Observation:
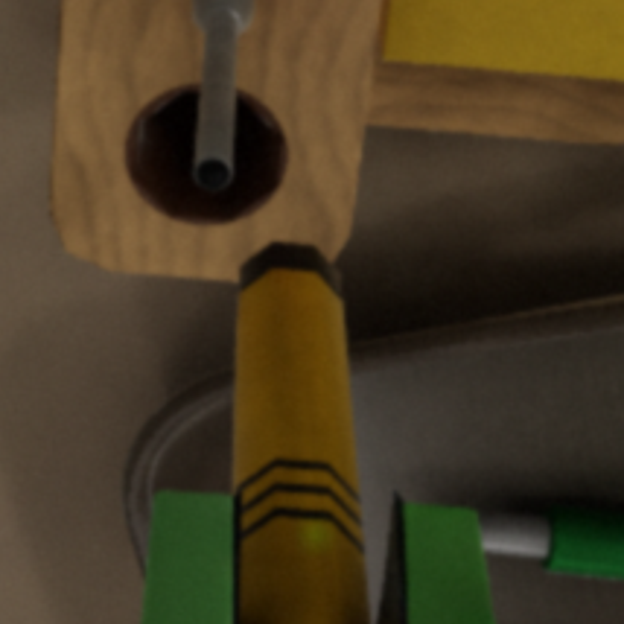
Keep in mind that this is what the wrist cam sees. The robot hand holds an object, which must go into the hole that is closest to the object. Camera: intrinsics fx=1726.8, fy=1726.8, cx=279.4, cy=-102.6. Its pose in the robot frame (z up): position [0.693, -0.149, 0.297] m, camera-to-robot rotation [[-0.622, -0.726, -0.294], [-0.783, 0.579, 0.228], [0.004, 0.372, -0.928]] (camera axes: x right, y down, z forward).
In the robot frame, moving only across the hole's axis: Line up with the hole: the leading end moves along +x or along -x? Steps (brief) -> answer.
Move right ≈ -11.9 mm, along [-0.65, -0.76, 0.00]
Move farther from the camera ≈ 0.6 mm, along [-0.76, 0.65, 0.00]
x: -11.9 × -0.65 + 0.6 × -0.76 = 7.3 mm
=> +x
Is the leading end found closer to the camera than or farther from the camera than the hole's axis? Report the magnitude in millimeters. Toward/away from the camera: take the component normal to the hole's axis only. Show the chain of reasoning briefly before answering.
Leading end at (288, 283), hole at (206, 155)
Gap along the axis ≈ 33.4 mm
Pushed straight in, it lands at (286, 153)
Its miss has a component of 3.5 px closer to the camera
Scale that way ≈ 5.85 px/mm
Offset = 3.5 / 5.85 = 0.6 mm
=> Closer, 0.6 mm
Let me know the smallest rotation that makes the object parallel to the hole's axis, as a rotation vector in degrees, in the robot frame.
[-3, -4, 0]
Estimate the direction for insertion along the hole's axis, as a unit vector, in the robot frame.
[0.00, 0.00, -1.00]
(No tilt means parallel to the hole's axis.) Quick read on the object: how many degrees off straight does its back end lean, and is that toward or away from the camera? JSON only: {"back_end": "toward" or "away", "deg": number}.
{"back_end": "toward", "deg": 5}
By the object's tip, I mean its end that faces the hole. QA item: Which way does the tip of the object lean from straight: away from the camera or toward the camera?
The tip leans 5° away from the camera.
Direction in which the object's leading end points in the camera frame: [-0.01, -0.29, 0.96]
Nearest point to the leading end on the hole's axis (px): (197, 285)
